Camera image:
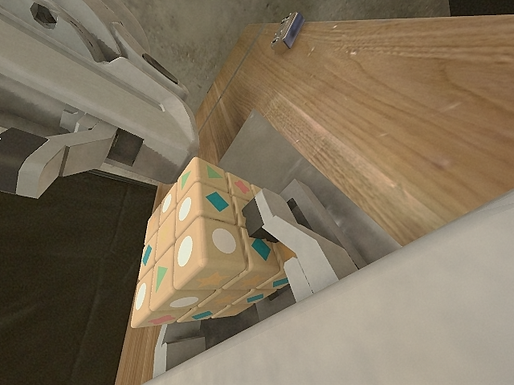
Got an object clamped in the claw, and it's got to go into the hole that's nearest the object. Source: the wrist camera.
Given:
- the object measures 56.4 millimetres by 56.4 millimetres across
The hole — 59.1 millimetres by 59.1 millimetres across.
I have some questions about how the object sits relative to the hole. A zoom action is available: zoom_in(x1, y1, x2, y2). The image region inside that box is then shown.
zoom_in(80, 95, 370, 385)
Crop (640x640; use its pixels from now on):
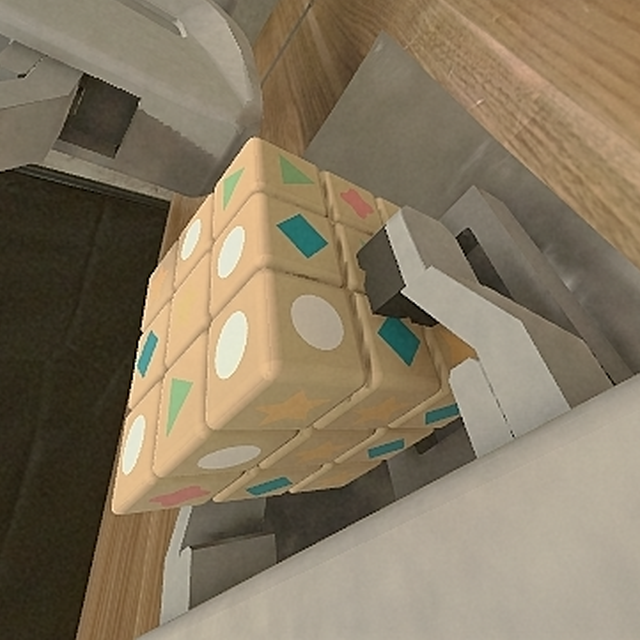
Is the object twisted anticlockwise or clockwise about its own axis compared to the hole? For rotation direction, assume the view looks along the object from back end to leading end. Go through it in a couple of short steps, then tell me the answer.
Across its leading end, its midline runs from [362, 267] to [413, 446]
Matched to the hole, that would run from [360, 270] to [417, 443]
So it's rolled about 3° clockwise
Answer: clockwise
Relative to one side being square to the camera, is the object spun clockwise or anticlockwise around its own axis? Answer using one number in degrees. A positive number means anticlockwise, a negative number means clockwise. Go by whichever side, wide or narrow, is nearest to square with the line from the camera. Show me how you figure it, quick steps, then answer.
Across its leading end, its midline runs from [362, 267] to [413, 446]
Square to the camera, that would run from [399, 250] to [366, 449]
So it's rolled about 36° anticlockwise
Answer: +36
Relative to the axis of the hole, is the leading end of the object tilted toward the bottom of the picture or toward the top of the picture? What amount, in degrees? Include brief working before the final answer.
Leading end at [384, 342]
50 mm back along its center line: [216, 312]
If it were straight, that would be at [212, 307]
The difference has a component of 4.0 px toward the bottom of the picture
At about 4.89 px/mm, that's 4.0 / 4.89 = 0.8 mm
Its back end leans asin(0.8 / 50) = 1° that way, so its leading end points toward the top of the picture
Answer: up, 1°
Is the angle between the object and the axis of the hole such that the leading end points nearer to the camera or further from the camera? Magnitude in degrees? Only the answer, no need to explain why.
further, 3°
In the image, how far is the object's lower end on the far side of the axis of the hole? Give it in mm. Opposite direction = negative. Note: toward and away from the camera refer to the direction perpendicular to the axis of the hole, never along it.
-8.8
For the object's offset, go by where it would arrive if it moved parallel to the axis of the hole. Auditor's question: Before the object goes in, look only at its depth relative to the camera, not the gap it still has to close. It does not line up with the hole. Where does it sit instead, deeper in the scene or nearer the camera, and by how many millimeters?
Nearer the camera, 8.8 mm
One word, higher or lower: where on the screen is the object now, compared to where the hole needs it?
lower
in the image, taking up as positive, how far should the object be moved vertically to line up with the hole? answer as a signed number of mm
+7.1 mm
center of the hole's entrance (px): [444, 333]
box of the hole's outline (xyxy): [376, 225, 553, 457]
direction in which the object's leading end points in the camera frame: [0.71, 0.33, 0.63]
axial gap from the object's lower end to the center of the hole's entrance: 34.7 mm
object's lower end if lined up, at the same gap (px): [371, 314]
